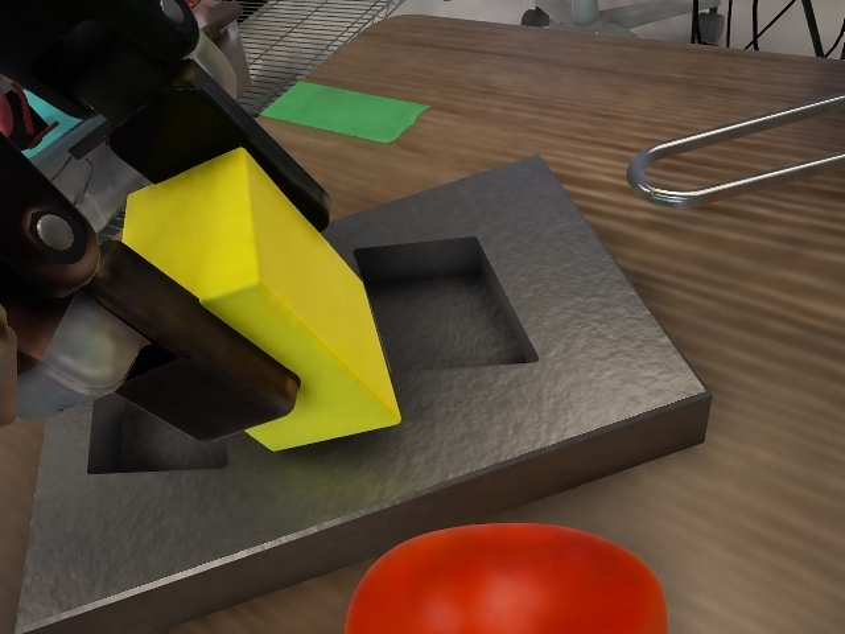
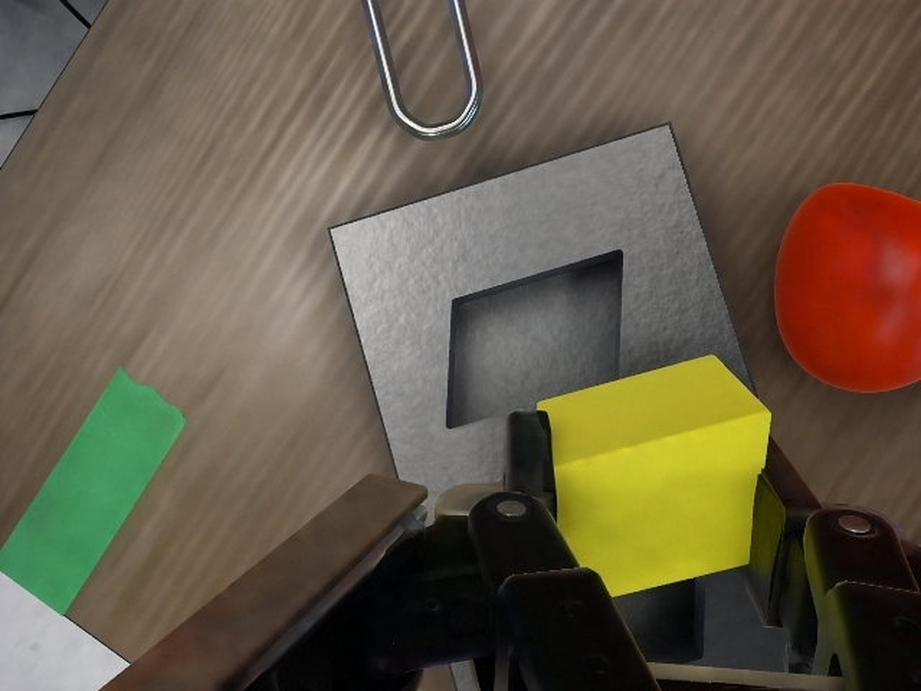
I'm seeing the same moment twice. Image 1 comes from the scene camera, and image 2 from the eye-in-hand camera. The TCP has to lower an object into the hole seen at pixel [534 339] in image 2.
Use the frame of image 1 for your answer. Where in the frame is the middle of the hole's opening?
[436, 299]
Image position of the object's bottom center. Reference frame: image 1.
[321, 363]
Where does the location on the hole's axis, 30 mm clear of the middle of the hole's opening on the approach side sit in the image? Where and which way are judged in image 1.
[408, 189]
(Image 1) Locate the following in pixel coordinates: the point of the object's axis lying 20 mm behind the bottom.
[258, 304]
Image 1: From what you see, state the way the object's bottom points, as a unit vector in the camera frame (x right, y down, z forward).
[0.47, 0.57, 0.67]
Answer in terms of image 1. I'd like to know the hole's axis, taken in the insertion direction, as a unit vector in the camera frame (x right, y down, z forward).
[0.19, 0.67, 0.72]
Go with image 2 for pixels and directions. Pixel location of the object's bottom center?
[619, 439]
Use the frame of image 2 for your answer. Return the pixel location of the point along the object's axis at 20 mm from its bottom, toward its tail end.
[632, 473]
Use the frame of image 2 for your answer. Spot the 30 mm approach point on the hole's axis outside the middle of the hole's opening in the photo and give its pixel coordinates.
[532, 328]
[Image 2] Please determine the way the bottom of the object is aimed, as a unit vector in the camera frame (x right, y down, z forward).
[0.05, -0.23, 0.97]
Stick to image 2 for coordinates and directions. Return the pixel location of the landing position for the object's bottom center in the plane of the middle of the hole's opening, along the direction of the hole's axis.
[617, 438]
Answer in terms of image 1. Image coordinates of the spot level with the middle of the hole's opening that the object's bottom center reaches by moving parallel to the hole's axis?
[328, 377]
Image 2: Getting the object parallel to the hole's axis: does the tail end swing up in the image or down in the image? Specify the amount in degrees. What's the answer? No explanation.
16.9° up
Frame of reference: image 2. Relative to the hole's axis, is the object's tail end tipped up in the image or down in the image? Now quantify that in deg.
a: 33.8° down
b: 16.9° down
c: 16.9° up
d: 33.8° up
b
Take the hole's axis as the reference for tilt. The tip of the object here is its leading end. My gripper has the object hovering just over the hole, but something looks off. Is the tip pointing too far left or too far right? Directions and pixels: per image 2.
Too far left.
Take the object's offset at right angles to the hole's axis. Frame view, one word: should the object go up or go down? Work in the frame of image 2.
up
